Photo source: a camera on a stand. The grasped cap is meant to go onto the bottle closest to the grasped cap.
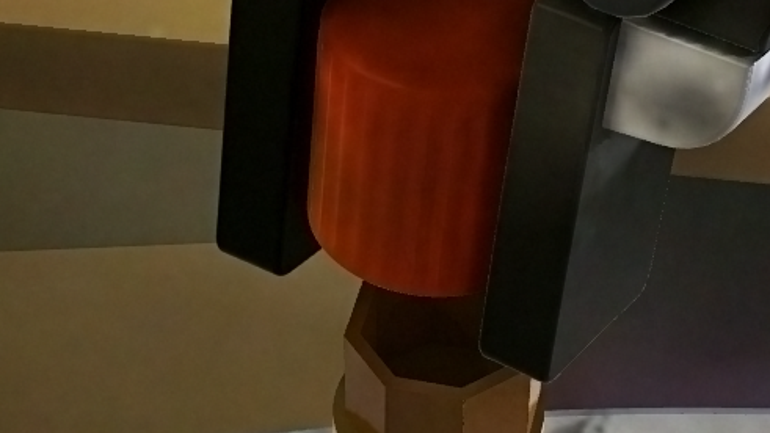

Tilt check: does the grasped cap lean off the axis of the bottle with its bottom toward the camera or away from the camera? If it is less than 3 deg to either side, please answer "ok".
Toward
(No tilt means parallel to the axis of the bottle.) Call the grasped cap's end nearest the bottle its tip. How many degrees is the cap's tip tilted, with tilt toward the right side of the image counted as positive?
-2°
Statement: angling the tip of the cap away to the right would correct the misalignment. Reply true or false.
true
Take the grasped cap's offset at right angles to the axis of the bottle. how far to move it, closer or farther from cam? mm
closer, 5 mm
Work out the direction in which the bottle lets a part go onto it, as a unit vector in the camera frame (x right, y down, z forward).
[-0.08, 0.73, 0.68]
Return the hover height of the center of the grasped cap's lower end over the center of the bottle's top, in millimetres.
9 mm
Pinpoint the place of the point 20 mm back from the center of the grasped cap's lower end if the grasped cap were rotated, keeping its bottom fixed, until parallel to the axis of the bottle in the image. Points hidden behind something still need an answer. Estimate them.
(435, 45)
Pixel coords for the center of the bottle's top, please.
(445, 322)
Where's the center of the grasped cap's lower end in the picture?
(431, 211)
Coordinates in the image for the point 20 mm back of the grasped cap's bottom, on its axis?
(442, 34)
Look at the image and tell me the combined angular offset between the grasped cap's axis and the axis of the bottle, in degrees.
5 deg
